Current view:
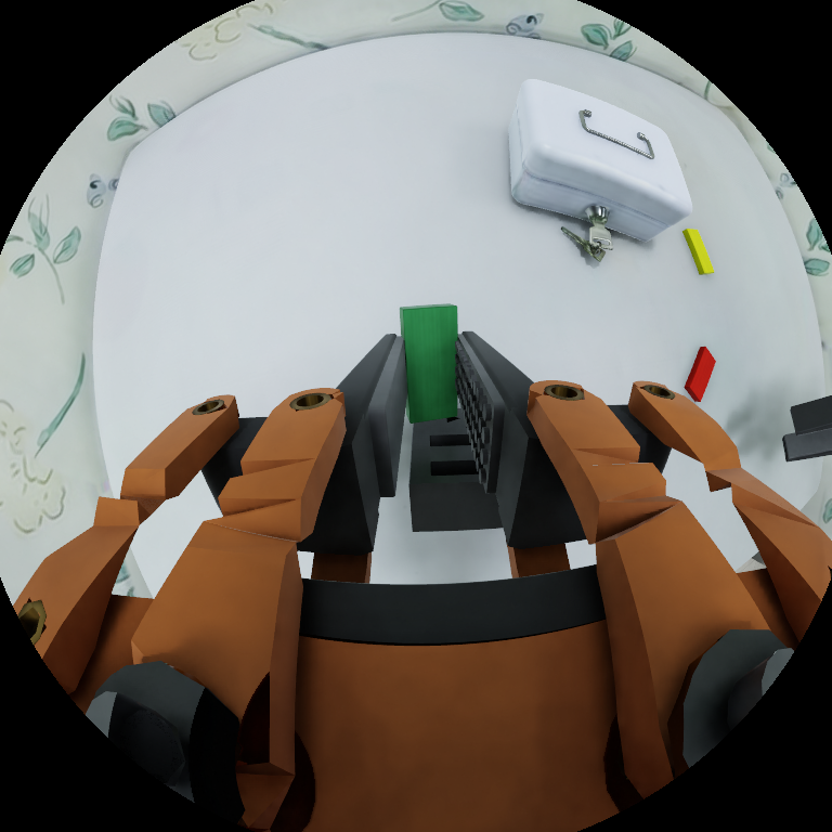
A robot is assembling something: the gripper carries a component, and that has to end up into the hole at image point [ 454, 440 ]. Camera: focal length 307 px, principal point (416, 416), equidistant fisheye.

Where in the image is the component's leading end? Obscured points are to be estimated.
(431, 416)
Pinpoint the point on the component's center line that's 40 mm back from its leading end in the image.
(428, 312)
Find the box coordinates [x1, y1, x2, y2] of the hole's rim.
[429, 433, 480, 446]
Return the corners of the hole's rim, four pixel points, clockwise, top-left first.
(429, 435), (477, 433), (480, 444), (430, 446)
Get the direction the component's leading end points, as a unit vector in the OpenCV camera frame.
[0.05, 0.88, 0.46]
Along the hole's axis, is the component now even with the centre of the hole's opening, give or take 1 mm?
no
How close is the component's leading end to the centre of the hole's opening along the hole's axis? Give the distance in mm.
8.9 mm
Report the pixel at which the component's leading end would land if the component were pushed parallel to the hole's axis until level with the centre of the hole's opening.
(432, 435)
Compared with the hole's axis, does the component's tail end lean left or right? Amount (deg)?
0°
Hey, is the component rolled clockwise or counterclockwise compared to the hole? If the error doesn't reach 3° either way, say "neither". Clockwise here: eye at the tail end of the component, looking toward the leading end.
counterclockwise
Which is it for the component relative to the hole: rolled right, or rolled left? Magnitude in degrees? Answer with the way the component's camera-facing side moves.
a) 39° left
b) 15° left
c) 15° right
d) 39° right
c
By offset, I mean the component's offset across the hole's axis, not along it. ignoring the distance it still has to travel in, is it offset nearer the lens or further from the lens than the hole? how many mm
further from the lens, 3.2 mm
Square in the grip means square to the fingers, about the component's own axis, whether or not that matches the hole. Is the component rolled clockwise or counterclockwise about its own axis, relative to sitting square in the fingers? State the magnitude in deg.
counterclockwise, 14°
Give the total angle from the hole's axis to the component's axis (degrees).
1°
